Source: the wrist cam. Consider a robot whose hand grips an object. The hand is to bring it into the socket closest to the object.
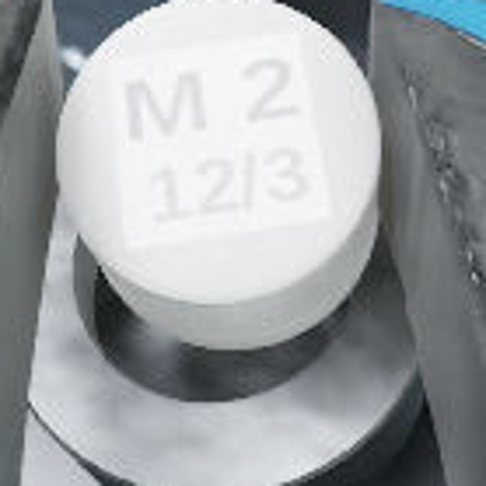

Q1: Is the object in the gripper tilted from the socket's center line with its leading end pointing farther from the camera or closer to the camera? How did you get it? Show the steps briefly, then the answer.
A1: If it were straight, the object would be seen about 26° from end-on
It's seen about 17° from end-on
Its top leans 26 - 17 = 9° closer to the camera, so its leading end points farther from the camera
Final answer: Farther
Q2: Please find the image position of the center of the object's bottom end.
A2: [232, 199]
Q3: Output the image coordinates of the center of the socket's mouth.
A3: [212, 254]
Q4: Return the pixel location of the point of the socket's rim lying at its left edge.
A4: [74, 295]
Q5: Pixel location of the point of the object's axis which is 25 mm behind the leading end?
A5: [216, 141]
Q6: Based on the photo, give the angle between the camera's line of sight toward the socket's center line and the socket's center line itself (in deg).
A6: 23 degrees
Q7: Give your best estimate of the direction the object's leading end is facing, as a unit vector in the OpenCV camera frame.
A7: [0.10, 0.45, 0.89]
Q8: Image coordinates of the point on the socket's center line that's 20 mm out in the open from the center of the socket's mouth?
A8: [195, 198]
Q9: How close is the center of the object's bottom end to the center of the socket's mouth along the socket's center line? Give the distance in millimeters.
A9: 13.1 mm
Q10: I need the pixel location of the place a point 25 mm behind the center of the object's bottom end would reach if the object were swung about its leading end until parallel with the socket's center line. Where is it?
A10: [211, 113]
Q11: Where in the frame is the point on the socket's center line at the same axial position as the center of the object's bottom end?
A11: [201, 219]
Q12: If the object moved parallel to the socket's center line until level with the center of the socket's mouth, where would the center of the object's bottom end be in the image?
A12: [241, 235]
